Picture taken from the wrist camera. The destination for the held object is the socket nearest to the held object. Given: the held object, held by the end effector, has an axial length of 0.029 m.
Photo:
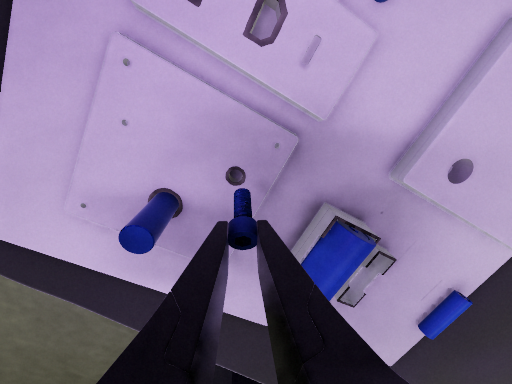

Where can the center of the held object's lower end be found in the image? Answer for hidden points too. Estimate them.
(242, 193)
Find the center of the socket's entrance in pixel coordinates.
(235, 176)
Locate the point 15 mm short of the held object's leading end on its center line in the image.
(242, 216)
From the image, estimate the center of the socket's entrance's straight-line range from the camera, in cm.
13.4 cm
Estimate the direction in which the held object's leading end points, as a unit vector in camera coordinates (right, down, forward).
[-0.05, -0.67, 0.74]
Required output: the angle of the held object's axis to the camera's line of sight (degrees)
43
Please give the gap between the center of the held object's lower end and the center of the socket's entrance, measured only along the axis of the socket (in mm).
30.4
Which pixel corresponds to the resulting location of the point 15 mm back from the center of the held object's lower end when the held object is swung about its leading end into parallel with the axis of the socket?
(242, 206)
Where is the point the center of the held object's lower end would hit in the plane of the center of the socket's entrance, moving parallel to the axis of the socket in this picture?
(241, 176)
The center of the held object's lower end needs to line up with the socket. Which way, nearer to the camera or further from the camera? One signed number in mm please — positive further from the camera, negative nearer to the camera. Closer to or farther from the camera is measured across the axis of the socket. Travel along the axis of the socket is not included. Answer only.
+0.3
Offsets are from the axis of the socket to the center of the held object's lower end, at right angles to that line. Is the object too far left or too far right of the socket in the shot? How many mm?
Right, 3.9 mm
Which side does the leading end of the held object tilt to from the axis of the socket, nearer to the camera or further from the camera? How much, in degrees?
21 degrees nearer
